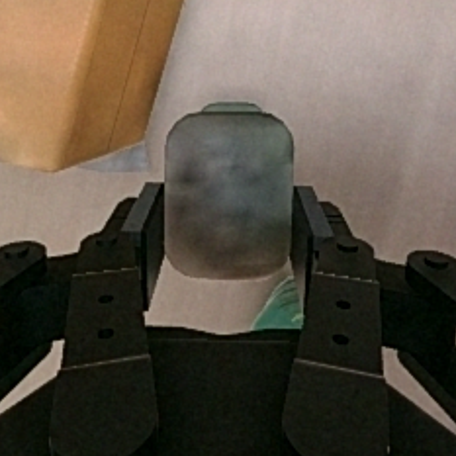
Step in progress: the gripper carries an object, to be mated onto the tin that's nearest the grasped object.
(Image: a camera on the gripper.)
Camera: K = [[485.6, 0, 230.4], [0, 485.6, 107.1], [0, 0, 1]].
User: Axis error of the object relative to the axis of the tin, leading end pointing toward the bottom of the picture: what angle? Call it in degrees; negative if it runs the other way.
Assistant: 0
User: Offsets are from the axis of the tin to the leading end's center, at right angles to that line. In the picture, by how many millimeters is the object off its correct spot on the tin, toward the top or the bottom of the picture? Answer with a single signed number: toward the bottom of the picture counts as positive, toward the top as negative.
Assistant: -12.7 mm
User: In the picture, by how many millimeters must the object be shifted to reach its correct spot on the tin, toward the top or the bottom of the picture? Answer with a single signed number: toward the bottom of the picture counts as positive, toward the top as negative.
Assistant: +12.7 mm
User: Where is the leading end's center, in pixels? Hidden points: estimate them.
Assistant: (228, 194)
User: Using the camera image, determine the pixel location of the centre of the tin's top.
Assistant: (230, 150)
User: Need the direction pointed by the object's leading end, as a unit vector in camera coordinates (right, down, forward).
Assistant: [0.01, -0.13, 0.99]
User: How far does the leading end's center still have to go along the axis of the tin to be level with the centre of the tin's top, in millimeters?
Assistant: Unclear from nearly end-on: probably 107 to 135 mm. A look from the side would settle it.
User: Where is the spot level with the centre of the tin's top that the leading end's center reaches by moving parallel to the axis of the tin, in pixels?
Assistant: (234, 128)
